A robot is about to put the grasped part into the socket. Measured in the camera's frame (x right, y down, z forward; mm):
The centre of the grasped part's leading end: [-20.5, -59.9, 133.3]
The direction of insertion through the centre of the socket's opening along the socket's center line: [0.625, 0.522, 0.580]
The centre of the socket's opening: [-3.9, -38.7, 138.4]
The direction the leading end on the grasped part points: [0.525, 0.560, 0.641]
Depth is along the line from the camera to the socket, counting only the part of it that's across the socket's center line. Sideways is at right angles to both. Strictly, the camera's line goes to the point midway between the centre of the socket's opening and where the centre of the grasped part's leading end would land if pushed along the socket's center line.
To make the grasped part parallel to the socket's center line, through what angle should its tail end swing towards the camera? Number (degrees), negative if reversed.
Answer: -3
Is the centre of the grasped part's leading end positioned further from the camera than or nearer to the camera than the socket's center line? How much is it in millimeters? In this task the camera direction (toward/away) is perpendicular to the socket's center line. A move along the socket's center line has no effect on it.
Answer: 12.1 mm further
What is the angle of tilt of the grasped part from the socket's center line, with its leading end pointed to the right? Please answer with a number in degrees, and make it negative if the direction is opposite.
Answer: -6
